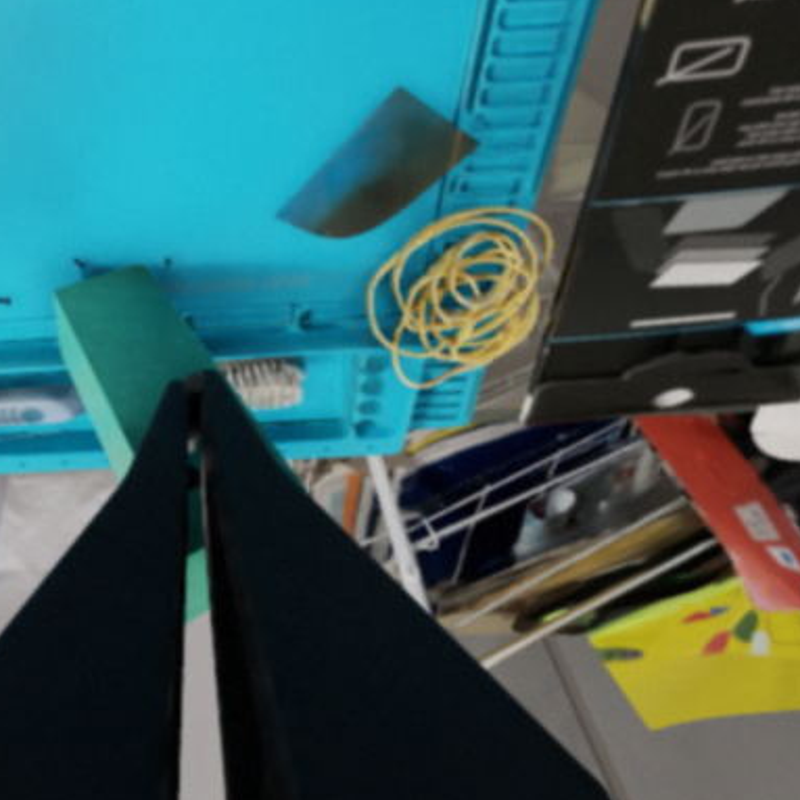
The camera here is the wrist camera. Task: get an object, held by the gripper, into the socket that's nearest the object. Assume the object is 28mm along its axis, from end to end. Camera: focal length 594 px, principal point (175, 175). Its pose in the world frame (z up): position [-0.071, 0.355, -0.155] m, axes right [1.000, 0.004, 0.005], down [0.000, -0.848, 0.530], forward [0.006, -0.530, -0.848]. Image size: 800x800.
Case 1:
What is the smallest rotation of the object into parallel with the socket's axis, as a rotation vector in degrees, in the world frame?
[-10, 0, 0]
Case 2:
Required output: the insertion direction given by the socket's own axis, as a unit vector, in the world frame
[0.00, -1.00, 0.00]
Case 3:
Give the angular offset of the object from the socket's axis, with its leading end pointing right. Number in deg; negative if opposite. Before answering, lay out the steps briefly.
Leading end at (191, 450)
20 mm back along its center line: (194, 402)
If it were straight, that would be at (193, 385)
The difference has a component of 1.4 px right
At about 5.49 px/mm, that's 1.4 / 5.49 = 0.3 mm
Its rear end leans asin(0.3 / 20) = 1° that way, so its leading end points left
=> -1
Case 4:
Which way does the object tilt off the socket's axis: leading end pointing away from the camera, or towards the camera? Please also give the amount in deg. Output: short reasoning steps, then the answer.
Leading end at (191, 450)
20 mm back along its center line: (194, 402)
If it were straight, that would be at (193, 385)
The difference has a component of 16.0 px towards the camera
At about 4.62 px/mm, that's 16.0 / 4.62 = 3.5 mm
Its rear end leans asin(3.5 / 20) = 10° that way, so its leading end points away from the camera
=> away, 10 deg
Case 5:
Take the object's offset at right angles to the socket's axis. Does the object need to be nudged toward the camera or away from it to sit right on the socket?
Toward it
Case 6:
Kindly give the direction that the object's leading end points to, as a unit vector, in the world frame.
[0.00, -0.98, -0.17]
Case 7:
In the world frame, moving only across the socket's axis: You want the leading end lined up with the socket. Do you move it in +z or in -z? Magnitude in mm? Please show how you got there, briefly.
Move right ≈ -0.2 mm, along [1.00, 0.00, 0.05]
Move away from the camera ≈ -2.6 mm, along [0.05, 0.00, -1.00]
z: -0.2 × 0.05 + -2.6 × -1.0 = 2.6 mm
=> +z, 2.6 mm
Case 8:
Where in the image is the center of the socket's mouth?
(189, 477)
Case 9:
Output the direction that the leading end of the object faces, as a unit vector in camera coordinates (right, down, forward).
[-0.01, 0.74, 0.67]
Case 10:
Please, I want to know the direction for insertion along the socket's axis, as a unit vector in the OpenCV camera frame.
[0.00, 0.85, 0.53]
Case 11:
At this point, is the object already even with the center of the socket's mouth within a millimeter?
no
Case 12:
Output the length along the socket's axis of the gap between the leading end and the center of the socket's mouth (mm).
5.1 mm
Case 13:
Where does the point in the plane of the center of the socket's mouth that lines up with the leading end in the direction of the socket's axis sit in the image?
(190, 465)
